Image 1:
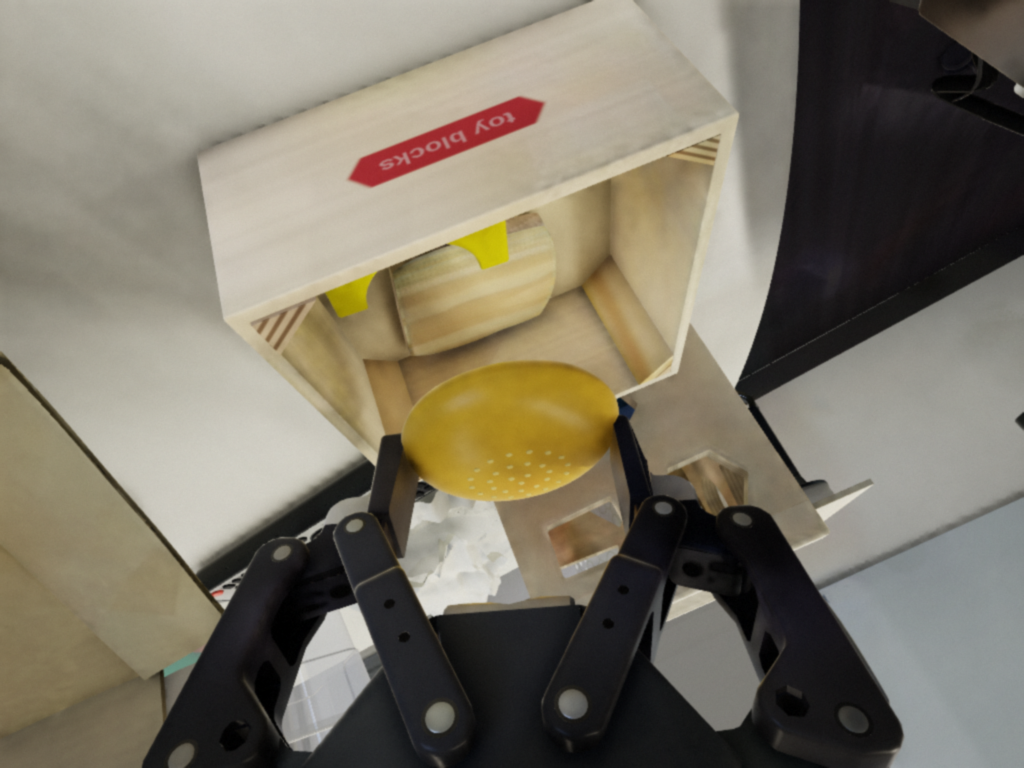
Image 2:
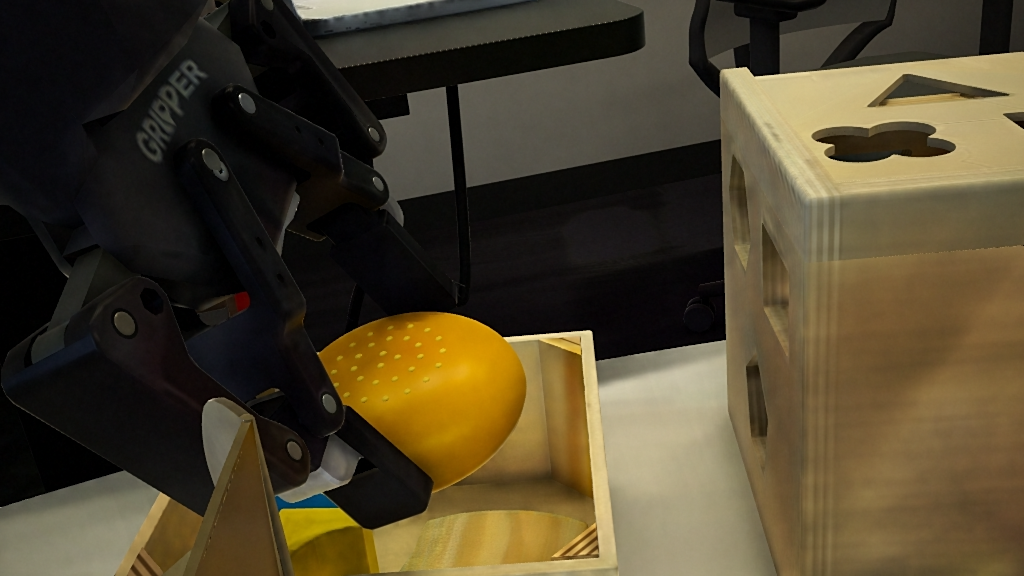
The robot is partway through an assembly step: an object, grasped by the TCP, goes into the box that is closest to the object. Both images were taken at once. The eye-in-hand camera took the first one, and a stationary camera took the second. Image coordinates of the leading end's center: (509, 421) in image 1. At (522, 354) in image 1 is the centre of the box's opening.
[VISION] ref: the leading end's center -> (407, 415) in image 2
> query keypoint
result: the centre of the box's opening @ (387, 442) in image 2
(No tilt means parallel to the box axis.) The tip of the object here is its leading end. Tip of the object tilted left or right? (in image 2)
Right
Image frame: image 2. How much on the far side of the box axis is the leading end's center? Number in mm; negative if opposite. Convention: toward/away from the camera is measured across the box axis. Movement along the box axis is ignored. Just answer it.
-14
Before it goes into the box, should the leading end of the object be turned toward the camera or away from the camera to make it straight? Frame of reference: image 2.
toward
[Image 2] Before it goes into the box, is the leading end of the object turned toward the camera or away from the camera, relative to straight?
away
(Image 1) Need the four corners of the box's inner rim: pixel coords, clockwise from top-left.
(247, 322), (722, 133), (671, 371), (405, 483)
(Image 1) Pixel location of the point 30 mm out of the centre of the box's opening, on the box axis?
(557, 429)
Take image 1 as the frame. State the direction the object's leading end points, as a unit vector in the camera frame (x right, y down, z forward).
[-0.16, -0.81, 0.56]
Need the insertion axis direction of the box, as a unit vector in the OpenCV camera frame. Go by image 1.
[-0.36, -0.80, 0.48]
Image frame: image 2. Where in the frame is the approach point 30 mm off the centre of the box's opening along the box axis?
(372, 355)
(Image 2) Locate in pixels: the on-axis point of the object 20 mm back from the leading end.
(388, 362)
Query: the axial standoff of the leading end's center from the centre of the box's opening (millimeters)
16 mm
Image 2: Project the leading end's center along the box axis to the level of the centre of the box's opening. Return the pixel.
(415, 462)
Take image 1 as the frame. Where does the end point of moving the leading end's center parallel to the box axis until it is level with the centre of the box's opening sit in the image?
(492, 382)
